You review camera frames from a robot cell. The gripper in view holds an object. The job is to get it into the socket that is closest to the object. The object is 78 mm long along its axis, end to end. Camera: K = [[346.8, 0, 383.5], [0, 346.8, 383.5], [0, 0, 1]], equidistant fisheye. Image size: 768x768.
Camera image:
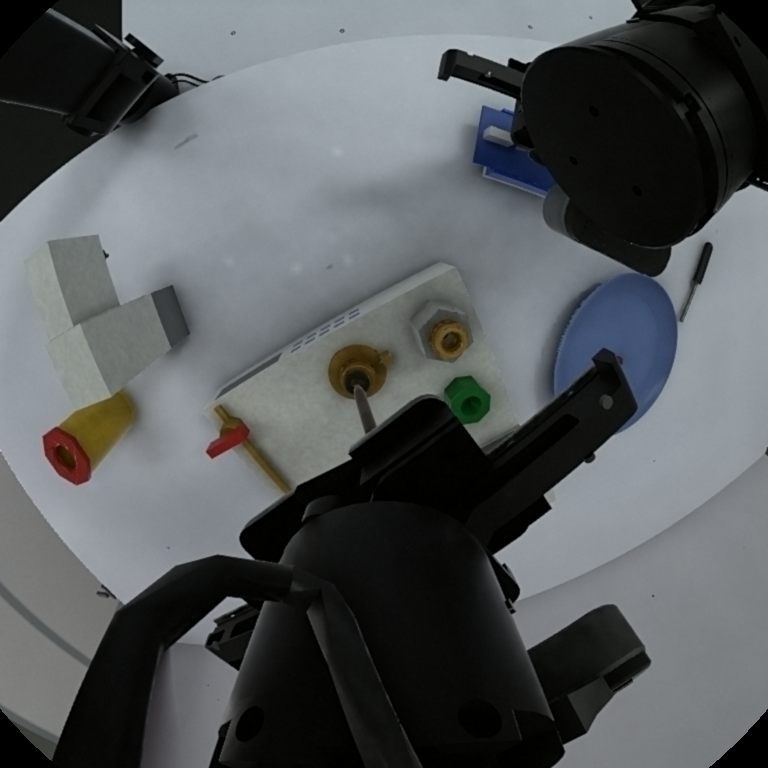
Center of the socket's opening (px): (357, 384)
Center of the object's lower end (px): (357, 386)
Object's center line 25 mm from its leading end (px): (362, 404)
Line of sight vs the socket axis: 24°
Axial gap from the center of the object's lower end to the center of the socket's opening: 2.4 mm
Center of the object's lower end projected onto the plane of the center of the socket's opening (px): (357, 385)

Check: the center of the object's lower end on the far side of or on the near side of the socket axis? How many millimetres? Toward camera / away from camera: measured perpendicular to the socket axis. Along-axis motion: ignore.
Far side, 0.5 mm

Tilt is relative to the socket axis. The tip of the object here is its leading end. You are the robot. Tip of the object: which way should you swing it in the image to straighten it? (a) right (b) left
a

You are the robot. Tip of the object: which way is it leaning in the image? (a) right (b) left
b

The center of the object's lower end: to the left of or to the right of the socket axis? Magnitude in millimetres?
0.0 mm
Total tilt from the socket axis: 6°
